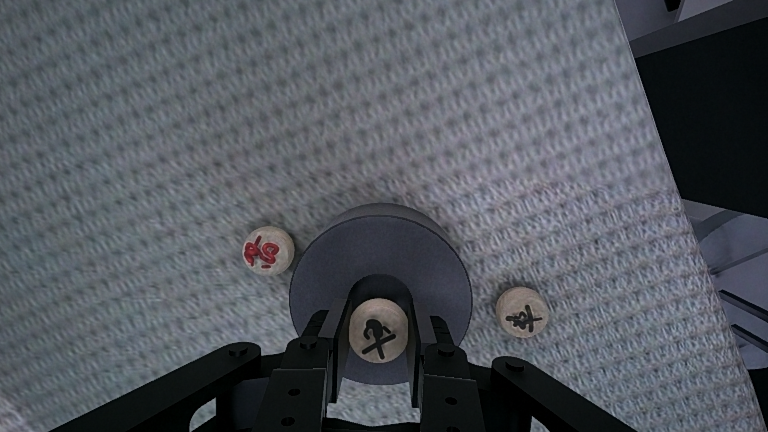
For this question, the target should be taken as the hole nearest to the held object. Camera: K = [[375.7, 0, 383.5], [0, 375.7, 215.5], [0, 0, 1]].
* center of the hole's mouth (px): (379, 305)
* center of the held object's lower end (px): (379, 324)
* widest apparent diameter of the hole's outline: 67 px
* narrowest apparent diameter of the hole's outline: 61 px
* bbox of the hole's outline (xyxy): [346, 273, 413, 335]
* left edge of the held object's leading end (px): (350, 321)
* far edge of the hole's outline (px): (377, 335)
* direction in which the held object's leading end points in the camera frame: [0.02, -0.14, 0.99]
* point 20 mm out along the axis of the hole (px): (377, 327)
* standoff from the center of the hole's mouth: 11.5 mm
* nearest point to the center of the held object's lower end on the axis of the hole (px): (378, 317)
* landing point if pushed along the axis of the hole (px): (380, 311)
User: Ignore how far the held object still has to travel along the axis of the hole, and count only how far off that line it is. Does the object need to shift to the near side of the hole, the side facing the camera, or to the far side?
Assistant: near
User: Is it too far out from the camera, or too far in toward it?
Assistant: Too far out from the camera, 3.2 mm.
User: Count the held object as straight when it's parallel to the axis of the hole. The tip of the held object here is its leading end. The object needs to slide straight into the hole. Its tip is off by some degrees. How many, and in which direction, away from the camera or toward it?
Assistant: 4 degrees, away from the camera.
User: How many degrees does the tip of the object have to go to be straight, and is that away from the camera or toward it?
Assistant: 4°, toward the camera
